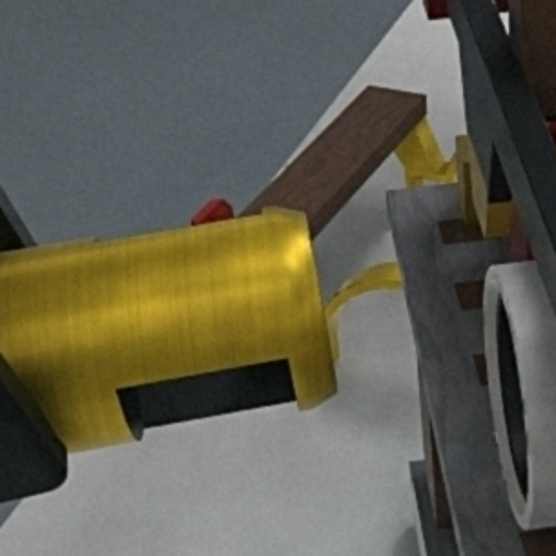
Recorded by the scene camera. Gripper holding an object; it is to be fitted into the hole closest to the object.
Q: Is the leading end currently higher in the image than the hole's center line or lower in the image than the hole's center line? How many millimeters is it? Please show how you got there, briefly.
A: Leading end at (321, 303), hole at (507, 396)
Gap along the axis ≈ 26.3 mm
Pushed straight in, it lands at (487, 281)
Its miss has a component of 117.4 px toward the top of the picture
Scale that way ≈ 6.42 px/mm
Offset = 117.4 / 6.42 = 18.3 mm
Answer: higher, 18.3 mm
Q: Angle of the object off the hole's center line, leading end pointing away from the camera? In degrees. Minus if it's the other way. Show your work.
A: Leading end at (321, 303)
30 mm back along its center line: (129, 337)
If it were straight, that would be at (128, 329)
The difference has a component of 0.6 px nearer to the camera
At about 1.04 px/mm, that's 0.6 / 1.04 = 0.6 mm
Its back end leans asin(0.6 / 30) = 1° that way, so its leading end points further from the camera
Answer: 1
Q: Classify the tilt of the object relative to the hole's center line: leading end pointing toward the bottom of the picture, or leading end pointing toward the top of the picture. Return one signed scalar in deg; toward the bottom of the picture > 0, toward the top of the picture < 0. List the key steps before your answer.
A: Leading end at (321, 303)
30 mm back along its center line: (129, 337)
If it were straight, that would be at (128, 329)
The difference has a component of 8.2 px toward the bottom of the picture
At about 6.51 px/mm, that's 8.2 / 6.51 = 1.3 mm
Its back end leans asin(1.3 / 30) = 2° that way, so its leading end points toward the top of the picture
Answer: -2
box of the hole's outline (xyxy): [487, 284, 528, 508]
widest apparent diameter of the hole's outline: 226 px
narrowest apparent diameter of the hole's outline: 27 px
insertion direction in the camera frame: [0.99, -0.14, 0.07]
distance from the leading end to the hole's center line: 19.0 mm
